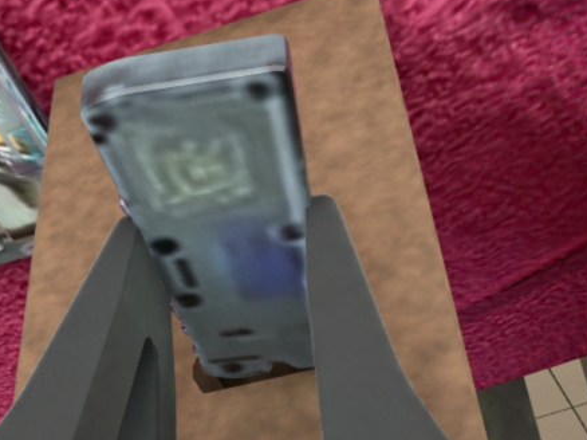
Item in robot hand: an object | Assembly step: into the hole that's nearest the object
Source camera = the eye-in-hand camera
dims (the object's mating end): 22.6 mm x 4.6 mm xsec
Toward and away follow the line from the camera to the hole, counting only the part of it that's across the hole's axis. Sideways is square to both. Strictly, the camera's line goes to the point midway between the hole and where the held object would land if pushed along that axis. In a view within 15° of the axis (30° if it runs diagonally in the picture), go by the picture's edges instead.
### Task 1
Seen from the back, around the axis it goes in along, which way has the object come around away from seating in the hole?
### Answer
Clockwise

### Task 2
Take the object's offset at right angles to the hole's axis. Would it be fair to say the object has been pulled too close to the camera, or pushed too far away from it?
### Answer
pulled

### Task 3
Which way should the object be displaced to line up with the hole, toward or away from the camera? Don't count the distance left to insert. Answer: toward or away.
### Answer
away

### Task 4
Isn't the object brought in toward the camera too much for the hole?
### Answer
Yes

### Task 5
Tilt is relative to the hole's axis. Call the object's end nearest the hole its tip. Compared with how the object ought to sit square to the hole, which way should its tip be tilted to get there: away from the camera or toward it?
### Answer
Toward it

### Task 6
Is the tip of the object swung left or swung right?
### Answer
It's swung left.

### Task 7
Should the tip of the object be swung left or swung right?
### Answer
It should be swung right.
